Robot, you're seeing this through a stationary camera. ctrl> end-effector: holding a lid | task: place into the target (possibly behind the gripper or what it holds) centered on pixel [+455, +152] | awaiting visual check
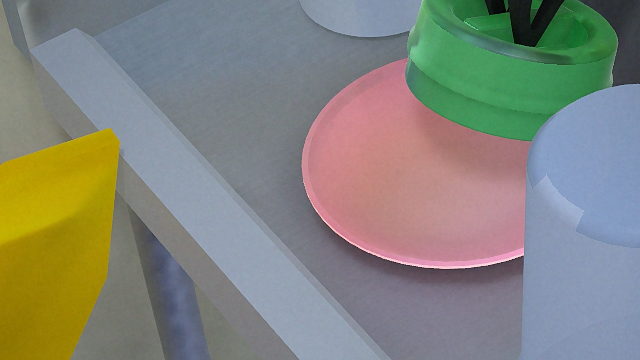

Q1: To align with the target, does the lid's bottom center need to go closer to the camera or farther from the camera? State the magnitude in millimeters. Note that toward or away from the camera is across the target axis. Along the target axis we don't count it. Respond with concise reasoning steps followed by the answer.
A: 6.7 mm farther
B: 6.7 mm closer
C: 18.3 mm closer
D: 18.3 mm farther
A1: Bottom at [501, 94], target at [455, 152]
Gap along the axis ≈ 30.1 mm
Pushed straight in, it lands at [502, 129]
Its miss has a component of 19.8 px farther from the camera
Scale that way ≈ 1.08 px/mm
Offset = 19.8 / 1.08 = 18.3 mm
Answer: C
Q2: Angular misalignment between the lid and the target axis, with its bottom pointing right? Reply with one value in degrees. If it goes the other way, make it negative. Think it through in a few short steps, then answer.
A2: Bottom at [501, 94]
30 mm back along its center line: [512, 52]
If it were straight, that would be at [499, 59]
The difference has a component of 13.2 px right
At about 1.62 px/mm, that's 13.2 / 1.62 = 8.1 mm
Its rear end leans asin(8.1 / 30) = 16° that way, so its bottom points left
Answer: -16
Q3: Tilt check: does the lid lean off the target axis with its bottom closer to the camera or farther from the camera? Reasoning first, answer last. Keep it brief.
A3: If it were straight, the lid would be seen about 48° from end-on
It's seen about 66° from end-on
Its rear end leans 66 - 48 = 18° farther from the camera, so its bottom points closer to the camera
Answer: Closer
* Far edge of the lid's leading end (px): [489, 53]
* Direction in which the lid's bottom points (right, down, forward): [-0.18, 0.87, 0.46]
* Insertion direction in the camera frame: [0.10, 0.71, 0.70]
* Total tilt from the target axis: 23 degrees
